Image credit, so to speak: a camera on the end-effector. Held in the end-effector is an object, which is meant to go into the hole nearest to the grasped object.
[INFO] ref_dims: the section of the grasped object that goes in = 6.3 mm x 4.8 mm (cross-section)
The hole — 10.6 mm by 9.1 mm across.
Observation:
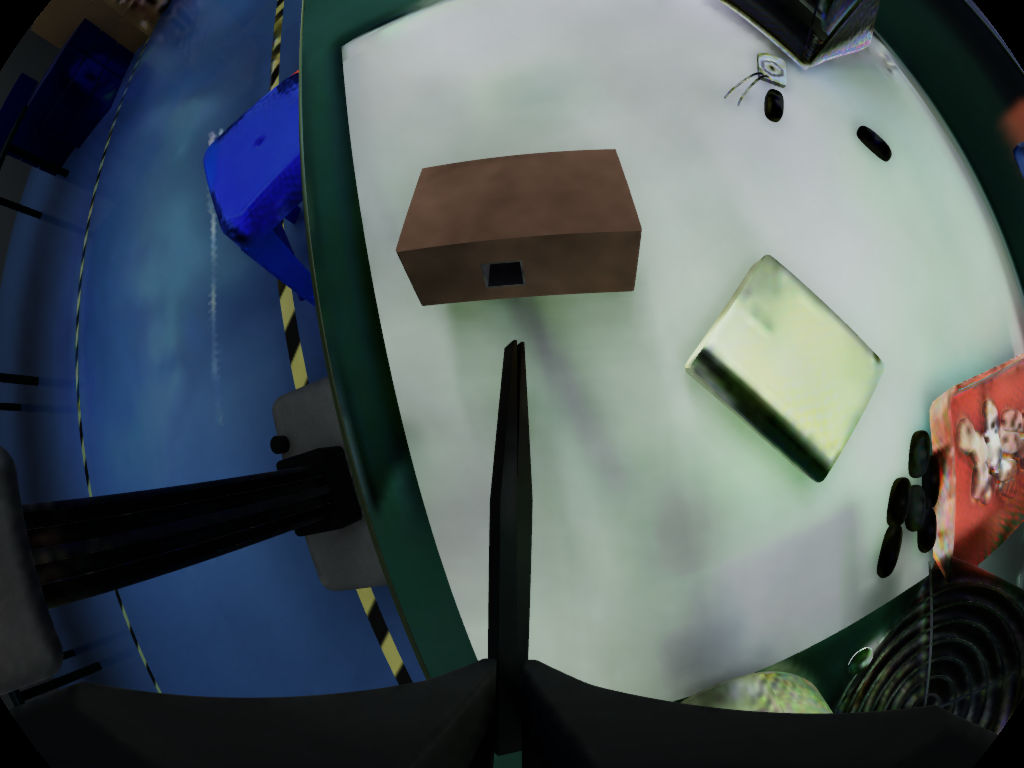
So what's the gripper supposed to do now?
Tilt the object's back end 5° to the near side, pivoting on its leading end. Turn it 37° counterclockwise, as seen from its back end. Shift the object 3.4 mm left and 3.8 mm to the far side. Then slide it straight in.
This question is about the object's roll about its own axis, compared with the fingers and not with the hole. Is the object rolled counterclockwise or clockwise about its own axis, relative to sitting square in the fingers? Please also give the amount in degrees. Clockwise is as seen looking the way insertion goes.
clockwise, 30°
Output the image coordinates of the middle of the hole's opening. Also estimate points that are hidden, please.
(503, 274)
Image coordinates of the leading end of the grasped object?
(514, 345)
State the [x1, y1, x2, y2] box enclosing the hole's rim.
[482, 261, 523, 286]
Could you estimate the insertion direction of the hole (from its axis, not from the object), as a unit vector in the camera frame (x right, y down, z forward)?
[0.02, -0.87, 0.49]
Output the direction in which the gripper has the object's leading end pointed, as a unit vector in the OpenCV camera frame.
[0.02, -0.91, 0.41]
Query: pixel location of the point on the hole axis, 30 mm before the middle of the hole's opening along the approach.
(499, 362)
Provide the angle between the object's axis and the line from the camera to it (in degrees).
61°
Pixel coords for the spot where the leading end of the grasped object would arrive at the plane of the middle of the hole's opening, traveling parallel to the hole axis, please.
(515, 265)
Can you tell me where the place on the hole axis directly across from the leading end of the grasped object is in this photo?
(499, 353)
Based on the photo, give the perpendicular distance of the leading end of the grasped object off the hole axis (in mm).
5.2 mm
